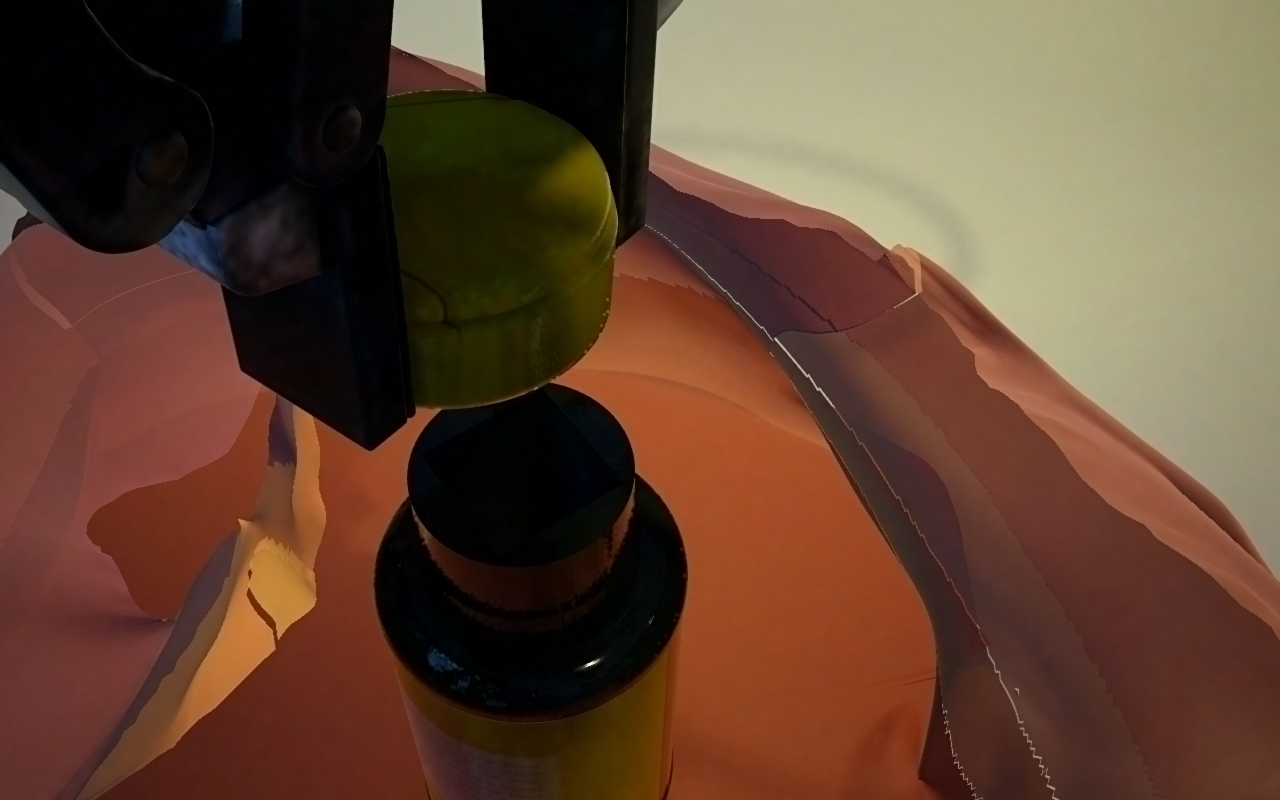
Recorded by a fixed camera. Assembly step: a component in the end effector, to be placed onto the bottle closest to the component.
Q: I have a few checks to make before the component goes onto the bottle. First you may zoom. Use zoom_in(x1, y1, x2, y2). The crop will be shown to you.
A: zoom_in(100, 0, 780, 680)
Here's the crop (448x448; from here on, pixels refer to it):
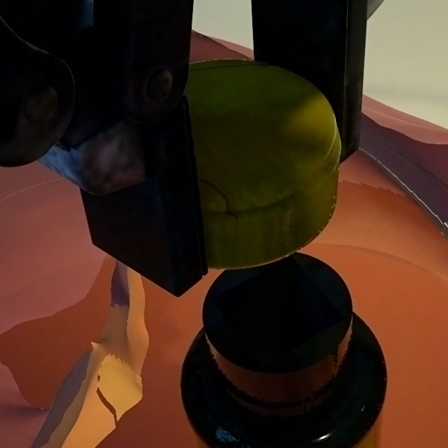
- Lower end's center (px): x=231, y=192
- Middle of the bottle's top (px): x=277, y=309
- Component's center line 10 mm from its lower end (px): x=227, y=151
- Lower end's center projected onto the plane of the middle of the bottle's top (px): x=246, y=300
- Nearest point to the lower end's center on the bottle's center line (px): x=267, y=201
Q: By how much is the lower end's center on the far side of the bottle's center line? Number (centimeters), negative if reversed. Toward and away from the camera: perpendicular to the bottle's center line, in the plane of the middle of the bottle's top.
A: +0.32
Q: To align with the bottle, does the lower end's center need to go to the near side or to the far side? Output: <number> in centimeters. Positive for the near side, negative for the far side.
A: +0.32
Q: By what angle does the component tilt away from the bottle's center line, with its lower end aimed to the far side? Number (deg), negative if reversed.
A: -5
